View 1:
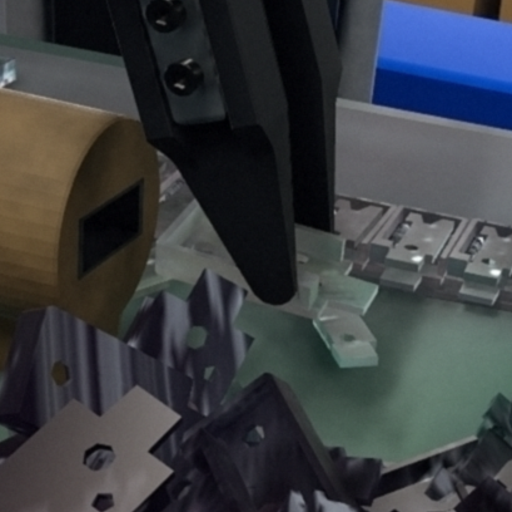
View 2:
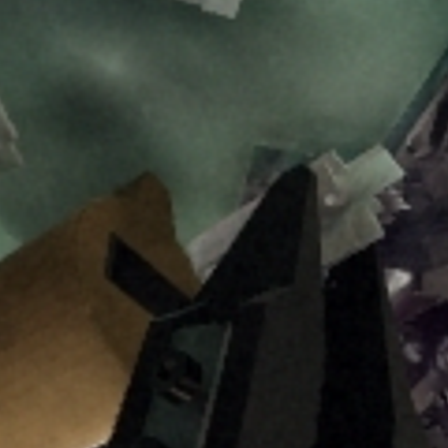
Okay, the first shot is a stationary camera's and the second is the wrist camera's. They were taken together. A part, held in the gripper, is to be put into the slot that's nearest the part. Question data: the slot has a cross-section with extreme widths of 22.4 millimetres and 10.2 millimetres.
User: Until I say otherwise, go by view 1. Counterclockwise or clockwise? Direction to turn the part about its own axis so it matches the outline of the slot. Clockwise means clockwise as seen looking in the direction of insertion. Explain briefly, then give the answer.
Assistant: Across its leading end, its midline runs from (175, 247) to (176, 218)
Matched to the slot, that would run from (173, 248) to (177, 217)
So it's rolled about 10° counterclockwise
Answer: clockwise
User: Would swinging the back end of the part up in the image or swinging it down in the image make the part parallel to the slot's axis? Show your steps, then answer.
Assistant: Leading end at (175, 233)
30 mm back along its center line: (331, 278)
If it were straight, that would be at (332, 268)
The difference has a component of 9.4 px down in the image
At about 5.47 px/mm, that's 9.4 / 5.47 = 1.7 mm
Its back end leans asin(1.7 / 30) = 3° that way, so its leading end points up in the image
Answer: up
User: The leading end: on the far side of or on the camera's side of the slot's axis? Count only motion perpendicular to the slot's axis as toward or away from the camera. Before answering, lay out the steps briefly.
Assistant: View 1: leading end at (175, 233), slot at (112, 227)
View 2: leading end at (219, 279), slot at (153, 290)
Let g be the gap along the axis, d the offset away from view 1's camera, and s the offset downward in view 1
s ≈ -1.6 mm
In view 1 it looks 11.0 mm out along the axis: 0.92 g + 0.4 d = 11.0
In view 2 it looks 4.2 mm across the axis (down is positive): -0.97 d - 0.26 s = 4.2
Solving: g = 13.7 mm, d = -3.9 mm
Answer: camera's side
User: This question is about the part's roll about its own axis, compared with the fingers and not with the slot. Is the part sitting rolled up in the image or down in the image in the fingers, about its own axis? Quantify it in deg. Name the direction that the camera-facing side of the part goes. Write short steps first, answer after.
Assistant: Across its leading end, its midline runs from (175, 247) to (176, 218)
Square in the fingers, that would run from (173, 248) to (177, 217)
So it's rolled about 10° down in the image
Answer: down, 10°
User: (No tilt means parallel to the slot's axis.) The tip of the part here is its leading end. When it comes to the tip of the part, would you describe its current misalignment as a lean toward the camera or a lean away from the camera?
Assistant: Toward
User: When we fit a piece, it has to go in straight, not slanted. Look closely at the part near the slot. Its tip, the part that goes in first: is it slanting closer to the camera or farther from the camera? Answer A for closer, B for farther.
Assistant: A
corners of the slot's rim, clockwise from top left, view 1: (83, 221), (139, 183), (138, 232), (82, 273)
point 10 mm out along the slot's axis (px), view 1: (163, 238)
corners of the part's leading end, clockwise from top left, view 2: (186, 244), (244, 285), (251, 313), (191, 272)
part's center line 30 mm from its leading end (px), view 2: (358, 193)
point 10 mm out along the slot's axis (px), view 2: (194, 267)
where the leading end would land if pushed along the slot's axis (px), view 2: (162, 311)
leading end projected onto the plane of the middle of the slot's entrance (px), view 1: (105, 217)
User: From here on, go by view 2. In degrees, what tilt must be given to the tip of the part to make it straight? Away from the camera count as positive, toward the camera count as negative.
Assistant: +3°
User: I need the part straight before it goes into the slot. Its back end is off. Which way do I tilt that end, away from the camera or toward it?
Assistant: Toward the camera.
